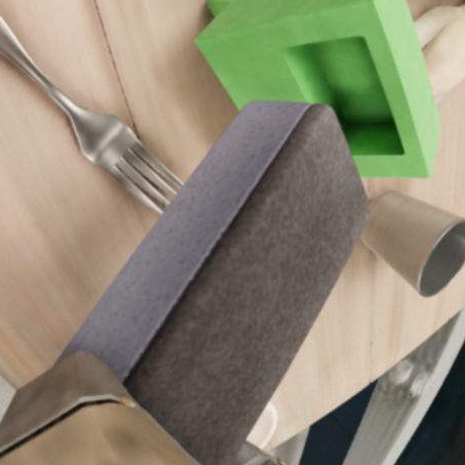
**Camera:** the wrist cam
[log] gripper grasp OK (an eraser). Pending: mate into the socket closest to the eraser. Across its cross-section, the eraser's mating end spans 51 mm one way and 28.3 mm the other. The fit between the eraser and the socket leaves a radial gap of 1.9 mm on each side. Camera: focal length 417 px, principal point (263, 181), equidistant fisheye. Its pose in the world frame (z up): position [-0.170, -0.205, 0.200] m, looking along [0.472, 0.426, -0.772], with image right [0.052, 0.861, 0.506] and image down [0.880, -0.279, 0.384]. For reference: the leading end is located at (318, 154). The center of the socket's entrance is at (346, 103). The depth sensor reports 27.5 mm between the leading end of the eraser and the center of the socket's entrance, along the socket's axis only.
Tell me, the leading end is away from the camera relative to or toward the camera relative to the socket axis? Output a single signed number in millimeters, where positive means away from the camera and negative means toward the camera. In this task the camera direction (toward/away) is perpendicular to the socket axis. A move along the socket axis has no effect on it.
-0.6
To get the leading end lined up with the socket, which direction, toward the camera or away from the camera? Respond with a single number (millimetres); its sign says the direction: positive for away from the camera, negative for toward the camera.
0.6
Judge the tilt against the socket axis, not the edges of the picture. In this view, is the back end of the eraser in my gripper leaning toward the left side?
Yes
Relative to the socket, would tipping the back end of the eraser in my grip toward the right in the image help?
Yes
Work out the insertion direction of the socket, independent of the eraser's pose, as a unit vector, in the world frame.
[-0.40, 0.78, -0.48]
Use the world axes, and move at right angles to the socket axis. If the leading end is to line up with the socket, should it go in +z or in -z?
+z
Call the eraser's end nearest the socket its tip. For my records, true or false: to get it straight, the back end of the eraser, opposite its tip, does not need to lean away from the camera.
True
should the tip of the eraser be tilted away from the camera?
yes
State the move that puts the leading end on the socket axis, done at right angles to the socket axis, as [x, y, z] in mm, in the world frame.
[1.1, 1.2, 0.9]
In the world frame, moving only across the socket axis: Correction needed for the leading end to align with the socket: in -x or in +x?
+x
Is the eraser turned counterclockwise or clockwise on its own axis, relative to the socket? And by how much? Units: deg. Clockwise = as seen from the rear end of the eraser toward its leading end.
clockwise, 4 deg
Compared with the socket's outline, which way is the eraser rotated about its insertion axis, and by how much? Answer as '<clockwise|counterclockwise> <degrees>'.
clockwise 4
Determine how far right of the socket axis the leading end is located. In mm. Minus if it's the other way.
-1.8
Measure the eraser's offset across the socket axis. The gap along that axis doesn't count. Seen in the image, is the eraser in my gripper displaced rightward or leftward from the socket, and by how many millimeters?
Leftward, 1.8 mm
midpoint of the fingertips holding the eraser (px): (138, 399)
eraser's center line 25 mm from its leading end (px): (281, 215)
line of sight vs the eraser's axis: 57 deg
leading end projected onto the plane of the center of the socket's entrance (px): (342, 100)
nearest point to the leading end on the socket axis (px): (323, 158)
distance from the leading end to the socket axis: 1.9 mm
